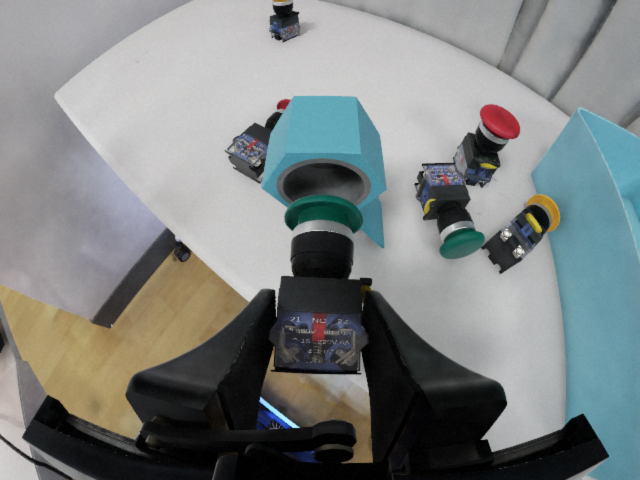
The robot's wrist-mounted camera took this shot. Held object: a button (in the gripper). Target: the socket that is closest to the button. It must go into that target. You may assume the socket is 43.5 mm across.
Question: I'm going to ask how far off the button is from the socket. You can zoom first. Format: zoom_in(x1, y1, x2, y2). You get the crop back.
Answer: zoom_in(150, 60, 520, 430)
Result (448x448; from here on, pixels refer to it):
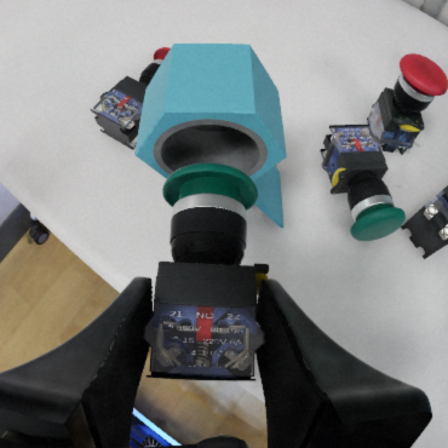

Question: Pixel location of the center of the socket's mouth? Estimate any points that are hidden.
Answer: (210, 156)

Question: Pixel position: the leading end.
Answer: (210, 184)

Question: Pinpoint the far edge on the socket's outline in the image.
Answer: (209, 181)

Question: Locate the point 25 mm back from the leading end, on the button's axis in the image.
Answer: (207, 241)

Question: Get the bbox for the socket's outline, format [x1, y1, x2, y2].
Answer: [160, 124, 259, 181]

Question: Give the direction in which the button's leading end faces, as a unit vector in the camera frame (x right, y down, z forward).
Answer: [0.05, -0.90, 0.43]

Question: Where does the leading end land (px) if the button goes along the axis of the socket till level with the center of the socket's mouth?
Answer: (211, 151)

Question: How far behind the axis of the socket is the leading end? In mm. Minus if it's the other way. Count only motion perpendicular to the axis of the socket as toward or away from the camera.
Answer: -3.4

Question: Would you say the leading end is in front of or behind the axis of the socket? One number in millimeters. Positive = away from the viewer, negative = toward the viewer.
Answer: -3.4

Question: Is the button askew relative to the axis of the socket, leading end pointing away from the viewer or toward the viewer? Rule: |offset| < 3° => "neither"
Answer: neither

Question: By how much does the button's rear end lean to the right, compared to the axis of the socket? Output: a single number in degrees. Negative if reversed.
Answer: -1

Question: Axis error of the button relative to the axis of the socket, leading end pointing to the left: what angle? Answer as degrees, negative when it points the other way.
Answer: -1
